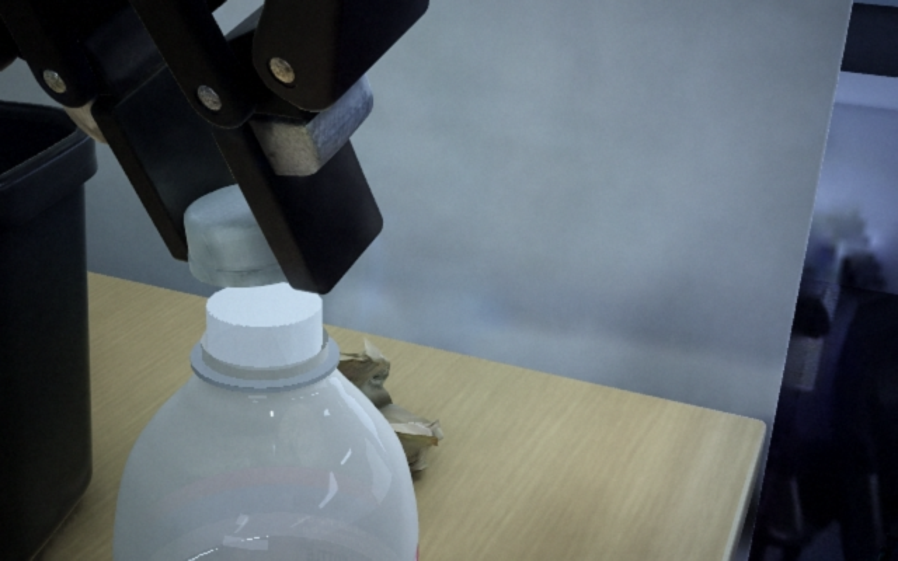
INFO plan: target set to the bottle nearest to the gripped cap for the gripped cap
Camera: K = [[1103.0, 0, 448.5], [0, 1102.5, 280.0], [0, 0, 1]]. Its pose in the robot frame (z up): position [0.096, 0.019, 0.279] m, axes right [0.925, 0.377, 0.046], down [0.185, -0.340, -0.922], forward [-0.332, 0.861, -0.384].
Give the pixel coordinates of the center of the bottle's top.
[264, 302]
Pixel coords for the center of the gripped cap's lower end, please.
[264, 257]
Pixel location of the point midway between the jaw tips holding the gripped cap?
[275, 245]
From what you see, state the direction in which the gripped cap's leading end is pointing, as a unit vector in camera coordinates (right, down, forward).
[0.09, 0.91, 0.41]
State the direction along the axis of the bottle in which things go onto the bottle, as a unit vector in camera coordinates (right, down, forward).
[-0.05, 0.92, 0.38]
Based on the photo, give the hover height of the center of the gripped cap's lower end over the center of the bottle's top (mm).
8.7
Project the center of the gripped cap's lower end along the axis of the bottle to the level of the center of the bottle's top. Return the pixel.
[265, 298]
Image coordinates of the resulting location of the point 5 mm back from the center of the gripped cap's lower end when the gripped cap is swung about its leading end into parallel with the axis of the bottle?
[263, 232]
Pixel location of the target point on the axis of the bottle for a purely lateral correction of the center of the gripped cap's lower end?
[264, 260]
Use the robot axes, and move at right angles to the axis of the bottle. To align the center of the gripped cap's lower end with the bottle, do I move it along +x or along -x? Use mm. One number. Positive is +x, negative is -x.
+0.9
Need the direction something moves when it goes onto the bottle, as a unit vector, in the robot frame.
[0.00, 0.00, -1.00]
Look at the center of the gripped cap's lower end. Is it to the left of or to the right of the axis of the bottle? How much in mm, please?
0.1 mm right
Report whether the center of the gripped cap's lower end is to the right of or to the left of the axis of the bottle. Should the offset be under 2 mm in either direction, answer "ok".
ok
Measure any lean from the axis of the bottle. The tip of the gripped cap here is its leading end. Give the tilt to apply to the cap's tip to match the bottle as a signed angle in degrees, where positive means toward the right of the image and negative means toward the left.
-8°
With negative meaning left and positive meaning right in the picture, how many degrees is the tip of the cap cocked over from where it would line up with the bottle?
8°
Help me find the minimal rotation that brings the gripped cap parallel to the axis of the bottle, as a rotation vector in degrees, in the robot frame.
[-4, 6, 0]
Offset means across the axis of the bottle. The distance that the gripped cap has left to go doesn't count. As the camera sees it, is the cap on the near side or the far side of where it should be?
the far side
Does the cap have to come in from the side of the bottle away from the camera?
Yes
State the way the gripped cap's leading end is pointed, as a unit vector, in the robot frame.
[0.11, 0.08, -0.99]
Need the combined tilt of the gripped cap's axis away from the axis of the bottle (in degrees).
8
